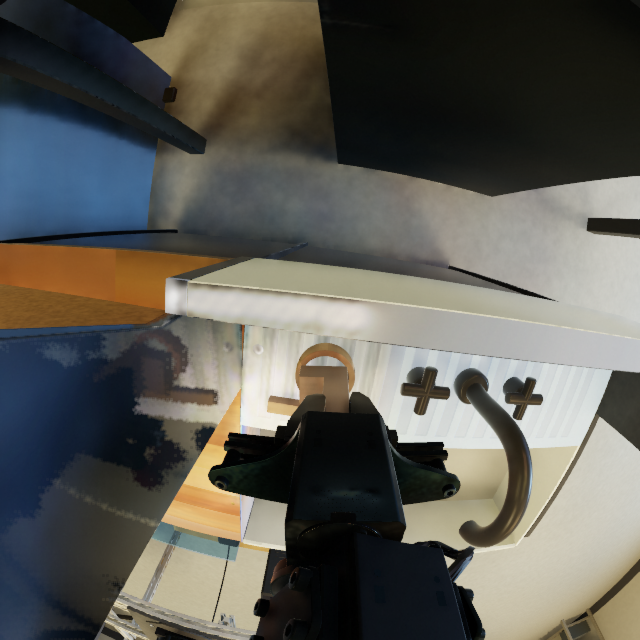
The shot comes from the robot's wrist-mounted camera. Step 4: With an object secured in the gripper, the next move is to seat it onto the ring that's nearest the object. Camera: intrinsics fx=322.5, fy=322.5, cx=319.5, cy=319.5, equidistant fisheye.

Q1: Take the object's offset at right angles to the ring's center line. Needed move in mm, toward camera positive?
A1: 3.4 mm
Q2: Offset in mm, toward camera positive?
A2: -3.4 mm
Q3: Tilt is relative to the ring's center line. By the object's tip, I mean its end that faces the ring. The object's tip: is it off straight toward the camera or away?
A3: Toward, by 5°.
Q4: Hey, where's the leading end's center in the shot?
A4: (323, 384)
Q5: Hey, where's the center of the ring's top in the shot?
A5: (325, 378)
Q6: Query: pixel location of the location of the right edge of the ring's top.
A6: (355, 379)
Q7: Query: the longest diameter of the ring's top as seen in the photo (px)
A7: 60 px
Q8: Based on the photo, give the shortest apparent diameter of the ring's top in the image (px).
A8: 54 px
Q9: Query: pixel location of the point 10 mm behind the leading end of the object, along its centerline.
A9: (323, 392)
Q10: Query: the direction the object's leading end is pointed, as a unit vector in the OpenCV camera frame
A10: [0.04, -0.34, 0.94]
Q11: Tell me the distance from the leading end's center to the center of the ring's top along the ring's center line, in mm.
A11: 2.2 mm
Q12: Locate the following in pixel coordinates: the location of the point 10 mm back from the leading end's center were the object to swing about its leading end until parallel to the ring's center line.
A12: (323, 391)
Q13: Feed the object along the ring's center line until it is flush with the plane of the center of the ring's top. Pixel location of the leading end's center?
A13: (323, 382)
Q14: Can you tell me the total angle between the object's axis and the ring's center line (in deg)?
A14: 5°
